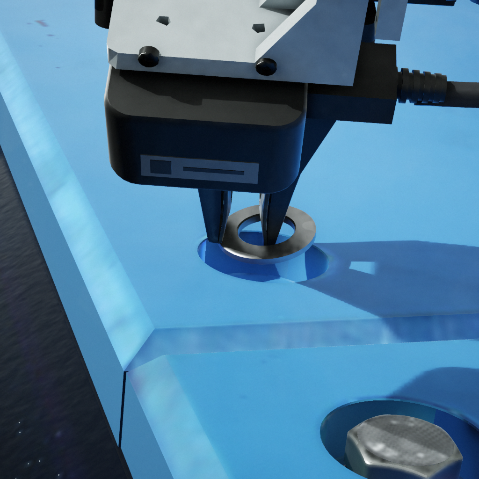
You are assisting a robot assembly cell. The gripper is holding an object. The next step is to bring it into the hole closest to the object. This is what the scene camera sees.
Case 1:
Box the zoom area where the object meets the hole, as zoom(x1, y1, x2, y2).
zoom(160, 190, 390, 420)
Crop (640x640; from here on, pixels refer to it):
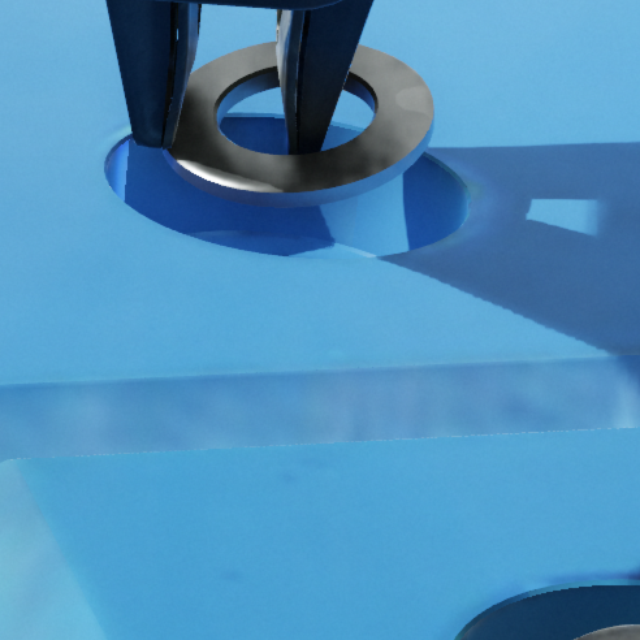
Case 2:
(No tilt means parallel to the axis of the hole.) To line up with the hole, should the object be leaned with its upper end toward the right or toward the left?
Its upper end should be leaned toward the right.
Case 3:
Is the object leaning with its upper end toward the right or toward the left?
Its upper end is leaning toward the left.
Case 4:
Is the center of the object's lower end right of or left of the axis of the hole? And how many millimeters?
0.4 mm right
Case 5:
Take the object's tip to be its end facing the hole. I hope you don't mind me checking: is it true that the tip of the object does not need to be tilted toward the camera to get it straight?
No
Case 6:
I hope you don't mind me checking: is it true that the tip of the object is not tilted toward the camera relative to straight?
Yes
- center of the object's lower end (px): [297, 129]
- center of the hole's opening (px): [287, 182]
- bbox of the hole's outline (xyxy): [106, 114, 467, 257]
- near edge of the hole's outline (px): [279, 255]
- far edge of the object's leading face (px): [300, 55]
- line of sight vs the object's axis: 56.3°
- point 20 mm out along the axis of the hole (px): [307, 11]
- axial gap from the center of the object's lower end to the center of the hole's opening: 6.5 mm
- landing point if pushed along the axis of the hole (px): [291, 184]
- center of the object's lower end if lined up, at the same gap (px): [293, 127]
